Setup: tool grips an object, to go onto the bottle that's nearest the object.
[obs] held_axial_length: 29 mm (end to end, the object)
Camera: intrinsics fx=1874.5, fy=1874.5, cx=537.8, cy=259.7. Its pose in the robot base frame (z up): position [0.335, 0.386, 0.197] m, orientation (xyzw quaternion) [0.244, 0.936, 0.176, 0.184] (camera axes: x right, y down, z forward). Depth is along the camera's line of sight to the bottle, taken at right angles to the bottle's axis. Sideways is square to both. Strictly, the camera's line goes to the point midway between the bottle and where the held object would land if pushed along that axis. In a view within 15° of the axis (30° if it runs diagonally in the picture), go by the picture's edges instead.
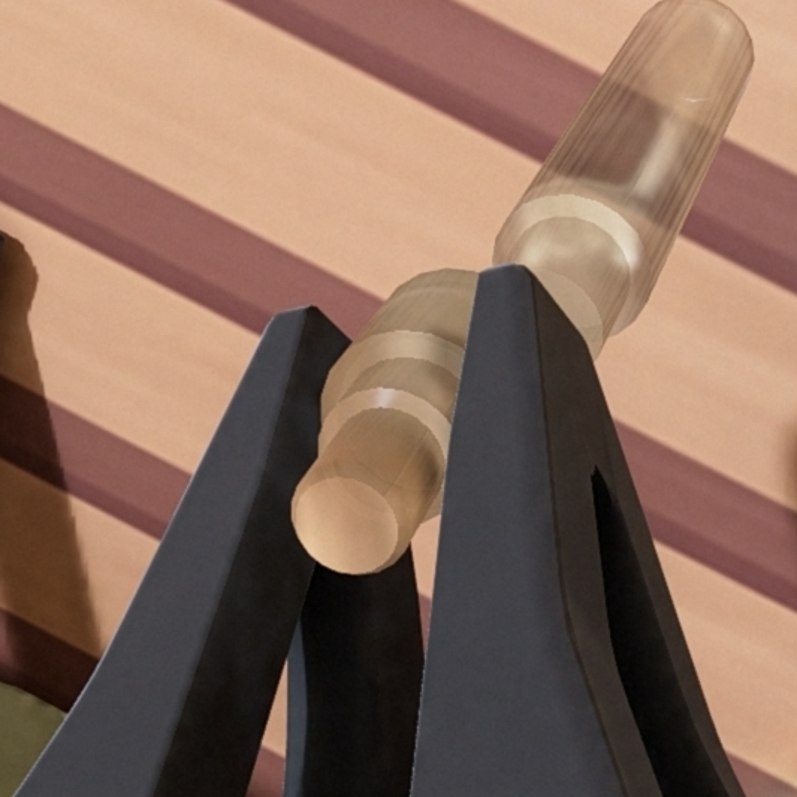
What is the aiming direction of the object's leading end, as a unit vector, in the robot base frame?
[0.10, 0.06, -0.99]
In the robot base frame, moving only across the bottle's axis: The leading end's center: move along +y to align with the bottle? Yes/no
yes
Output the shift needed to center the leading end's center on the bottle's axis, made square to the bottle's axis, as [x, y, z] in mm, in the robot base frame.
[-3.8, 2.9, 0.0]
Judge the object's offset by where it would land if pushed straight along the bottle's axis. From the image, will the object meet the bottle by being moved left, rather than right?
No
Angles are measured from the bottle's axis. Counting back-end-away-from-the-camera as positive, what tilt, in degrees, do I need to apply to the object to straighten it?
6 degrees
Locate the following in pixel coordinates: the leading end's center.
[459, 352]
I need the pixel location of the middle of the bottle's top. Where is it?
[539, 327]
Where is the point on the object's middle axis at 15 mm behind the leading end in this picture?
[406, 433]
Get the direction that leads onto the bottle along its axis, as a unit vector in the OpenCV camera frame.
[0.26, -0.42, 0.87]
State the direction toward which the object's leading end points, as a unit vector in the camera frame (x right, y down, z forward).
[0.21, -0.33, 0.92]
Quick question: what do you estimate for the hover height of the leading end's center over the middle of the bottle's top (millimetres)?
6
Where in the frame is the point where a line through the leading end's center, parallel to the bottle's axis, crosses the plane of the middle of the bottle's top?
[482, 316]
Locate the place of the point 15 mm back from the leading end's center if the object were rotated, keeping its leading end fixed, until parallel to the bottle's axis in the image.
[396, 451]
